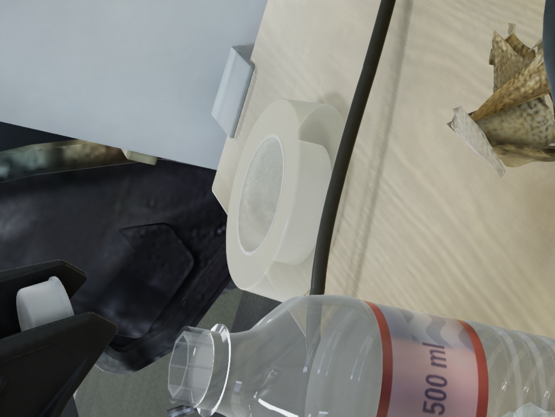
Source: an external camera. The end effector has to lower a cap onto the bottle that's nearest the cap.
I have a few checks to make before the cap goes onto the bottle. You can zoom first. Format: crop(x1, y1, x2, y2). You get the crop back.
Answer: crop(0, 137, 280, 417)
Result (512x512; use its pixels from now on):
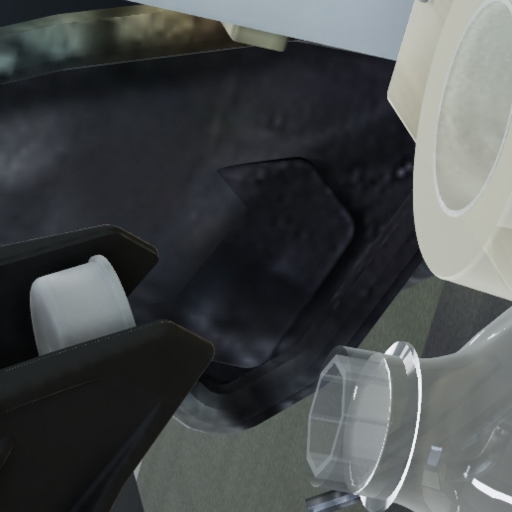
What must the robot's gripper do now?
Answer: Swing the cap's tail end 25 degrees up in the image, pivoting on its leading end. Shift the cap 7.4 mm down in the image and 2.9 mm away from the camera. Then slide it straight on.
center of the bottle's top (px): (325, 415)
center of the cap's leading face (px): (120, 335)
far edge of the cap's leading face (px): (103, 333)
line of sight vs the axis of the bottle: 74 degrees
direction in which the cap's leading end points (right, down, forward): [0.91, -0.24, 0.35]
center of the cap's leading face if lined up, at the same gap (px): (109, 377)
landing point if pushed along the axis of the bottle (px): (337, 374)
